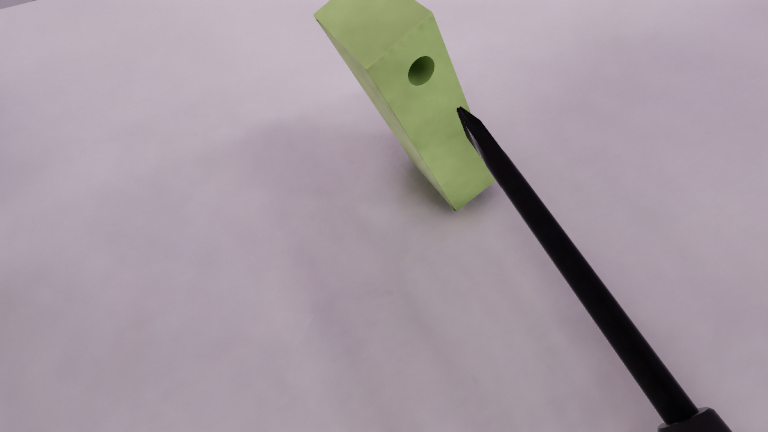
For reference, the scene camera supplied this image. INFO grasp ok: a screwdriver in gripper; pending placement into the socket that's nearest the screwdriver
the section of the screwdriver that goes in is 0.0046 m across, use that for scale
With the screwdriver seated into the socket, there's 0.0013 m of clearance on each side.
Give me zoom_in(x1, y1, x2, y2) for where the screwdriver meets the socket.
zoom_in(340, 40, 560, 260)
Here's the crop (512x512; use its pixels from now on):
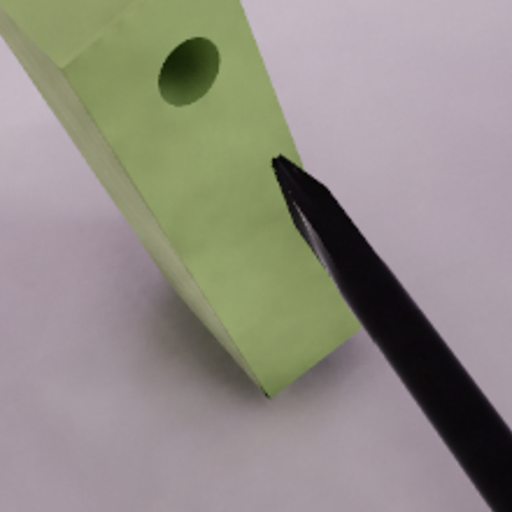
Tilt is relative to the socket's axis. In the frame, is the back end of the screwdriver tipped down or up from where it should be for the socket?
down
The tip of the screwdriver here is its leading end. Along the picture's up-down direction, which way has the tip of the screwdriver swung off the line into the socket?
Upward
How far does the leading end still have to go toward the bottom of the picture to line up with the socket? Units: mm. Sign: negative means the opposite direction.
-1
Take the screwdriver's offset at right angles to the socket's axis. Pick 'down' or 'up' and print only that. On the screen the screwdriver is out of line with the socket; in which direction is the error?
down
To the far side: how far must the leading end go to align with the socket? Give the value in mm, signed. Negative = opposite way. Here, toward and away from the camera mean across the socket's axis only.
-4
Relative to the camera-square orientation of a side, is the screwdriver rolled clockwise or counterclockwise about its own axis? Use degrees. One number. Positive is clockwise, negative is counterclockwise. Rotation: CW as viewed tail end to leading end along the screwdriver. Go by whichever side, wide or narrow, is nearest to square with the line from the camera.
22
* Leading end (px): (277, 160)
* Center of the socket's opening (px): (189, 72)
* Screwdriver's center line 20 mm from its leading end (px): (386, 312)
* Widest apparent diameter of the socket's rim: 75 px
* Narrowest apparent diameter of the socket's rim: 53 px
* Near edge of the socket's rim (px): (168, 54)
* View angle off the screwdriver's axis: 52°
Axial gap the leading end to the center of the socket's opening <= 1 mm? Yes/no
No
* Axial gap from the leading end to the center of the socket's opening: 13 mm
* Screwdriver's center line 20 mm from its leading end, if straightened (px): (415, 283)
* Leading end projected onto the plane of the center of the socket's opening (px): (207, 98)
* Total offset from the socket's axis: 4 mm
